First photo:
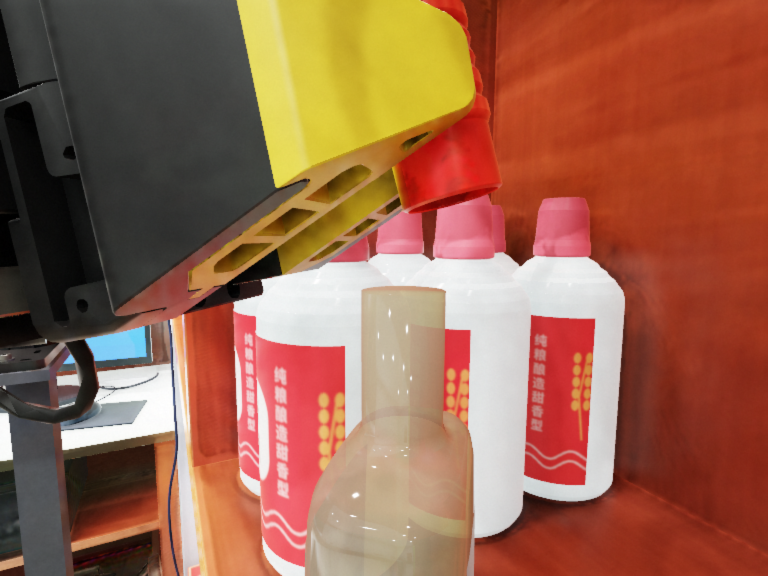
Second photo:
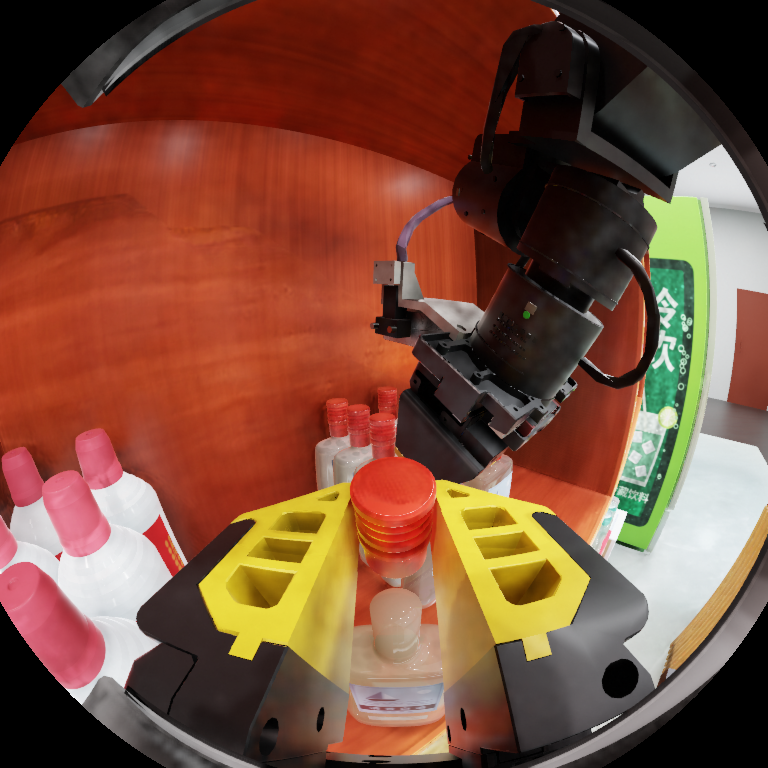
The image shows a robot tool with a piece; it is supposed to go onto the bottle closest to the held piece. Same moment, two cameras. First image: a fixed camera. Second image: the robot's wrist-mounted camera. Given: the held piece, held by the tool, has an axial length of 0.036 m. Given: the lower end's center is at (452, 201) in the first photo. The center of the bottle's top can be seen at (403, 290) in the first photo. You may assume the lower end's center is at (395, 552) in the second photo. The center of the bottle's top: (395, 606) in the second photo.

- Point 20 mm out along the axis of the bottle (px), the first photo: (404, 197)
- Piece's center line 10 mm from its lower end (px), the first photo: (440, 153)
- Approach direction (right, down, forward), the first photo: [0.00, 0.99, 0.12]
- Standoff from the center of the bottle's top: 19.0 mm
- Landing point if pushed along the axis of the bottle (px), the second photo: (396, 585)
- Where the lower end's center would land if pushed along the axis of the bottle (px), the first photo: (450, 292)
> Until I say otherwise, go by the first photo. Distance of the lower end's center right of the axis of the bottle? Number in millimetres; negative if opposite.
10.1
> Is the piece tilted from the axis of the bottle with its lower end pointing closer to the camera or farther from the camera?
Closer
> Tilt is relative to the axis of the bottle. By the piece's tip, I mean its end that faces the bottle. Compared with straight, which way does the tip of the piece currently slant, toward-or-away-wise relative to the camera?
Toward the camera
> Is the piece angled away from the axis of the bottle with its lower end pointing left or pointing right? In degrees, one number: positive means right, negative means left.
15
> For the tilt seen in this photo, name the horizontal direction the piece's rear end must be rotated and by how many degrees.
Right, 15°
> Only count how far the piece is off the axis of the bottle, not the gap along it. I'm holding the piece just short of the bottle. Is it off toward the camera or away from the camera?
It's off toward the camera.
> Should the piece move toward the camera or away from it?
away
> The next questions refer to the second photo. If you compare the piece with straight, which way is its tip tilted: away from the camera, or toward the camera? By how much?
Away from the camera, 15 degrees
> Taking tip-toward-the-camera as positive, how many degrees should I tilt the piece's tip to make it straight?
15 degrees
